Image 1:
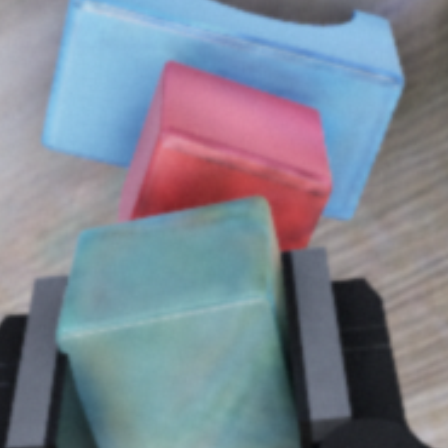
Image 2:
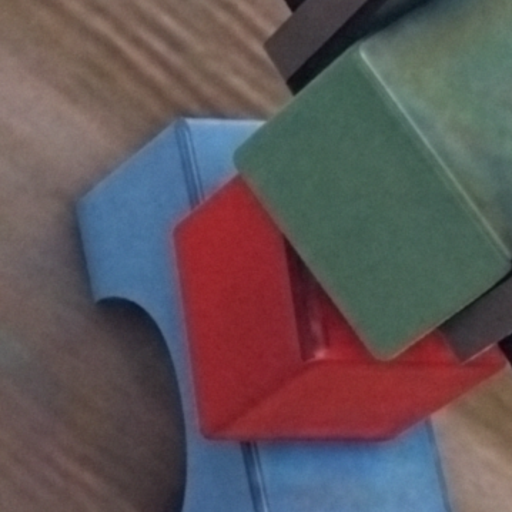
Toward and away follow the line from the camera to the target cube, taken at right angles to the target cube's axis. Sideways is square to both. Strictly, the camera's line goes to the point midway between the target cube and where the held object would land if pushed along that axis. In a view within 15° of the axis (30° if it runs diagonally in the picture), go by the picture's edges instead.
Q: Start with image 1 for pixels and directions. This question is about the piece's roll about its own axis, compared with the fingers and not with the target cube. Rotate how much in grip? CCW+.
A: -6°
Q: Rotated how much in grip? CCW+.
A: +6°
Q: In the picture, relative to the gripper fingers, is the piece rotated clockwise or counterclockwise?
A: It's rotated counterclockwise.
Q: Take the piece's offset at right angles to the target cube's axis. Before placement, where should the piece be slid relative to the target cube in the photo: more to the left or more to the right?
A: It should be slid more to the right.
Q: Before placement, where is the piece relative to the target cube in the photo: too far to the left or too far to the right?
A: It's too far to the left.
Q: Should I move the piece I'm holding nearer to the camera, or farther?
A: I should move it nearer.
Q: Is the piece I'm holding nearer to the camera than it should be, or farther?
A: It's farther than it should be.
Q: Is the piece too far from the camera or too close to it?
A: Too far from the camera, by 5.7 mm.
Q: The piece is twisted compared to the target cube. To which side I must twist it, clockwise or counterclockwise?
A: Clockwise
